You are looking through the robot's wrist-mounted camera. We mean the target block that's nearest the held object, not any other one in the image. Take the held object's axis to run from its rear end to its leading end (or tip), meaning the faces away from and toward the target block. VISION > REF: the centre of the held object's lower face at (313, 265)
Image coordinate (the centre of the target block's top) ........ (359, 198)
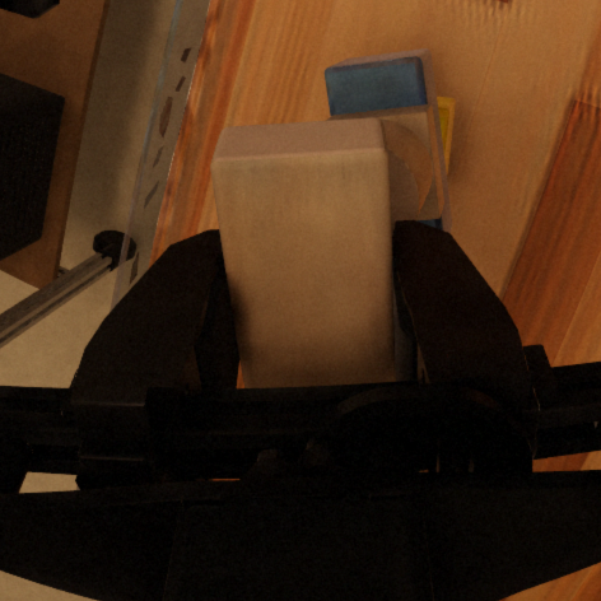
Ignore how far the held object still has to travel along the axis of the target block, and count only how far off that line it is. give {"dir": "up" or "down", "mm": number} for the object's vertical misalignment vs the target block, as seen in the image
{"dir": "down", "mm": 2.6}
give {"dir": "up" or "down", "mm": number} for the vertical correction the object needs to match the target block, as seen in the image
{"dir": "up", "mm": 2.6}
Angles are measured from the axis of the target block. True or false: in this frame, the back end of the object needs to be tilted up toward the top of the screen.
True
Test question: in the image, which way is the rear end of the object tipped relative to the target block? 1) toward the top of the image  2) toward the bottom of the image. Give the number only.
2
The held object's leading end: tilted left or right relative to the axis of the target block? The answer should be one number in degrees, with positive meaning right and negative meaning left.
-14
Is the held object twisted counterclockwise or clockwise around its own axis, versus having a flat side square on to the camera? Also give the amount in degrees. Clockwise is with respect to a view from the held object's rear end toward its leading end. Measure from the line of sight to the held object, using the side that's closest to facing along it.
counterclockwise, 5°
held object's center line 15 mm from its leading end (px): (312, 311)
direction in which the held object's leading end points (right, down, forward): [0.00, -0.37, 0.93]
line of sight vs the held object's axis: 33°
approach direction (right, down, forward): [0.24, -0.15, 0.96]
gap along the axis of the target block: 40.4 mm
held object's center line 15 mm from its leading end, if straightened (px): (292, 294)
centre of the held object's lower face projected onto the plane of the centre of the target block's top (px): (355, 209)
